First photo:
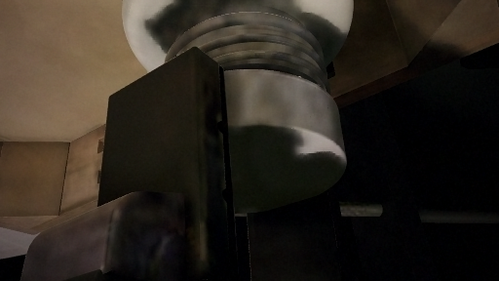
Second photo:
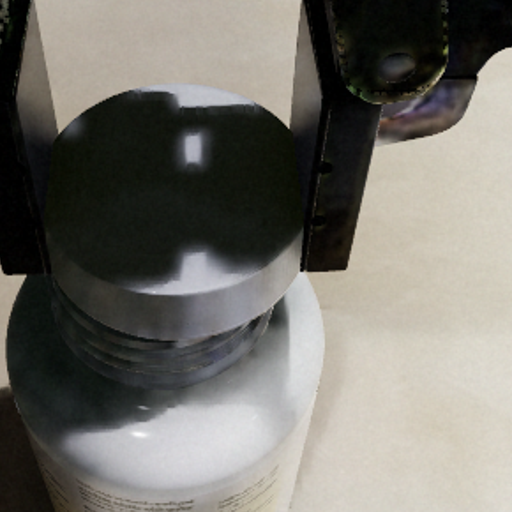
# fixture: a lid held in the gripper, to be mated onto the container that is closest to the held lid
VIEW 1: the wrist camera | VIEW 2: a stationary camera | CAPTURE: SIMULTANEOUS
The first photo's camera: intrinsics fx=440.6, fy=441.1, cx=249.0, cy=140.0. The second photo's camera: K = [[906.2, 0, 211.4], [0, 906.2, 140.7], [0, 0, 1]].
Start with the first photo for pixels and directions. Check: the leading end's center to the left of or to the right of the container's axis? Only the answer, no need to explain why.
left
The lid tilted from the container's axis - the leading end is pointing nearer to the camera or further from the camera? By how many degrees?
1 degree nearer
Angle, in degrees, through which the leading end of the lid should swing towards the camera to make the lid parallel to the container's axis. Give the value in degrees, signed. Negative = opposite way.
-1
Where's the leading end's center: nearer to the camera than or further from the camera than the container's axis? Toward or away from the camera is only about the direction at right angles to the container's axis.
nearer
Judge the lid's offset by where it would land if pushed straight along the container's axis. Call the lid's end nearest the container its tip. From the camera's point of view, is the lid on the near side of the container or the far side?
The near side.
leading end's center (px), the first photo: (242, 129)
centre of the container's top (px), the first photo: (248, 115)
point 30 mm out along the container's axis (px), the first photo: (261, 251)
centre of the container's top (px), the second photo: (162, 244)
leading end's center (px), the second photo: (176, 225)
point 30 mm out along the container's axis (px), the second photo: (156, 113)
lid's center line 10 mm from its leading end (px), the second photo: (175, 182)
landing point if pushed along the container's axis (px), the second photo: (177, 242)
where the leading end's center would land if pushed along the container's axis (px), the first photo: (240, 111)
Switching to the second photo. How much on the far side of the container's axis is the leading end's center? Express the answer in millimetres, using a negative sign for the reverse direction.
0.3
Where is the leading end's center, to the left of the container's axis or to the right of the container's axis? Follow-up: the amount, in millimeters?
2.3 mm right
